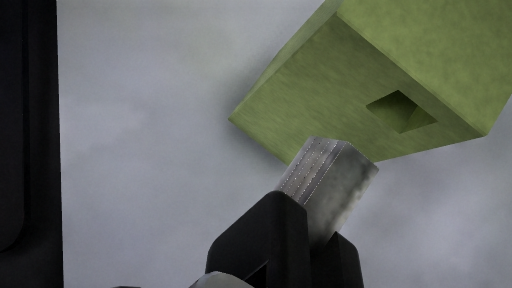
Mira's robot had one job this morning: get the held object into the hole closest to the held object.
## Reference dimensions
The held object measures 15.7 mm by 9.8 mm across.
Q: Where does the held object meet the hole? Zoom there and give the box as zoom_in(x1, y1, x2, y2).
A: zoom_in(250, 10, 490, 250)
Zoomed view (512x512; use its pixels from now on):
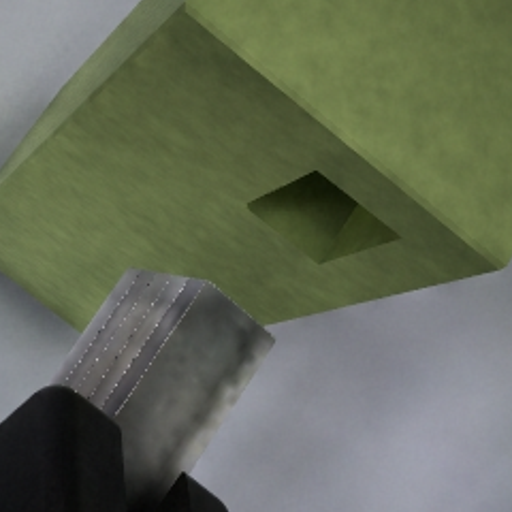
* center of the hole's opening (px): (317, 220)
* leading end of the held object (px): (201, 298)
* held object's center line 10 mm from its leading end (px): (146, 380)
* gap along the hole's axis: 14.2 mm
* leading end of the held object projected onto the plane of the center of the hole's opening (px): (273, 191)
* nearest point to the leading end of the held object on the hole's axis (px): (246, 329)

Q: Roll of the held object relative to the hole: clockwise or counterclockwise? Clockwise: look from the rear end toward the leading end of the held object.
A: clockwise

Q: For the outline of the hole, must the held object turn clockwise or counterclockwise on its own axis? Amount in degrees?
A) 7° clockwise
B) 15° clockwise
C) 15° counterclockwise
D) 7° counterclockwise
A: C

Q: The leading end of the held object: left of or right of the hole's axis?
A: left

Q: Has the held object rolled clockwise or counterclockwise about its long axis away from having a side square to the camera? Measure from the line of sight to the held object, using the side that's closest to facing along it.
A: clockwise

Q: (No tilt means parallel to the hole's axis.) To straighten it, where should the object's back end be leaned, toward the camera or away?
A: It should be leaned toward the camera.

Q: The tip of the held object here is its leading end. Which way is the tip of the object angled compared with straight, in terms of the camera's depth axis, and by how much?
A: Toward the camera, 5°
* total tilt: 5°
